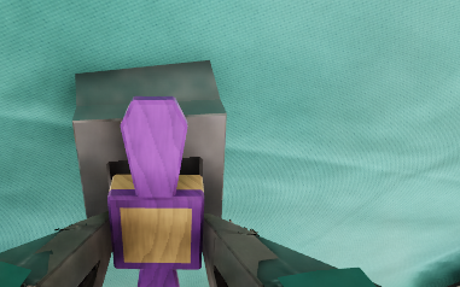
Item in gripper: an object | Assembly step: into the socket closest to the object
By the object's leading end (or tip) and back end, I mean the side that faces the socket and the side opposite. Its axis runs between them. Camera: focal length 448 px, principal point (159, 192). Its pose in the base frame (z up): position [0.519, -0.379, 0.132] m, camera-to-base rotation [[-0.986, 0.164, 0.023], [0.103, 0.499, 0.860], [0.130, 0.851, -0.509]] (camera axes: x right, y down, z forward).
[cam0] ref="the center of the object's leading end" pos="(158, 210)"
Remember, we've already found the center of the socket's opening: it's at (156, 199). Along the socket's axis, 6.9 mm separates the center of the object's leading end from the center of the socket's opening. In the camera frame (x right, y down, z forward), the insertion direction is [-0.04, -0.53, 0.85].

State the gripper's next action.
Tilt the object's back end 5 degrees to the right, pivoting on its leading end. Then guide it straight in.
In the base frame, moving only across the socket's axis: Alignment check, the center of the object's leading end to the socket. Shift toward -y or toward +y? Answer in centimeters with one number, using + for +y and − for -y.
-0.01
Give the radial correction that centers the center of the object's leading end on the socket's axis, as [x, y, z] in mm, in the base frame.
[0.4, -0.1, -0.1]
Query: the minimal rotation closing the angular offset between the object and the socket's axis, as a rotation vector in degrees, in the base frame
[0, -4, -2]
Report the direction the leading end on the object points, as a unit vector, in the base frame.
[-0.11, 0.46, -0.88]
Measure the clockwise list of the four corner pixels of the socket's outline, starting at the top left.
(106, 161), (203, 156), (201, 234), (114, 238)
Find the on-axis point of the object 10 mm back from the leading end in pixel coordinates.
(157, 226)
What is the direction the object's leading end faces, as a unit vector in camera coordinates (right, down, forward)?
[0.04, -0.54, 0.84]
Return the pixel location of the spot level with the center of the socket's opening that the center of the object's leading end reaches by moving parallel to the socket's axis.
(157, 199)
